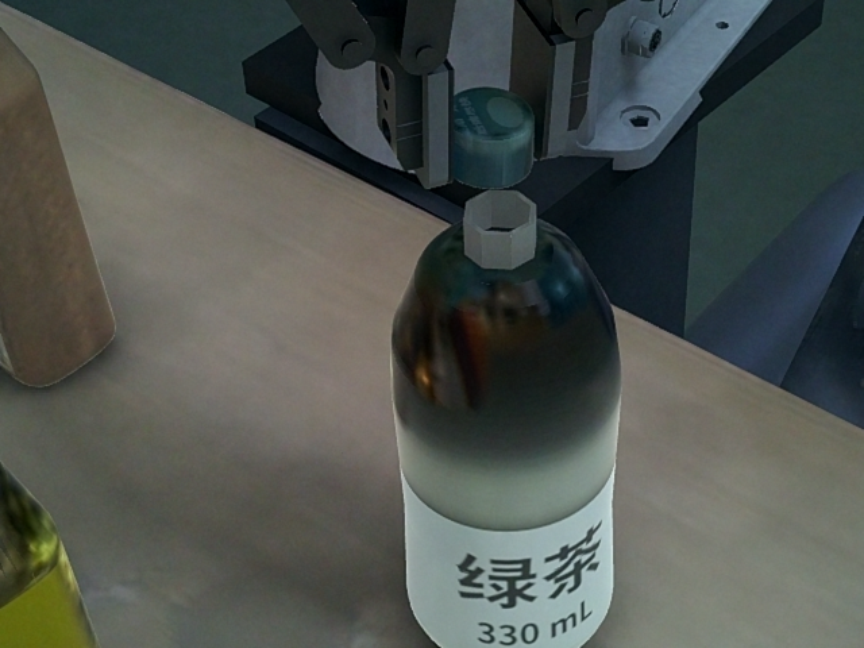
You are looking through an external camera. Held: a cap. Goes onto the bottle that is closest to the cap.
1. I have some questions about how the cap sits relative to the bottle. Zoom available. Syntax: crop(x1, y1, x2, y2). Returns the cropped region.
crop(360, 70, 540, 250)
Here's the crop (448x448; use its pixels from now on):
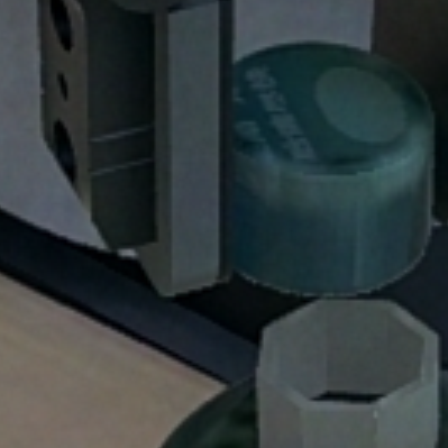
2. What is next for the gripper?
Tilt the cap's back end 3° left, pivoting on its leading end. Move the cap 2.9 mm right and 1.2 mm away from the camera. Then push it straight on.
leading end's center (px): (316, 229)
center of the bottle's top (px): (347, 354)
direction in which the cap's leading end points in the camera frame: [-0.01, 0.74, 0.67]
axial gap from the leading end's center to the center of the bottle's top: 17.7 mm
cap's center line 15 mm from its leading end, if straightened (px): (312, 110)
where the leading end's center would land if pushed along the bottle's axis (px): (320, 362)
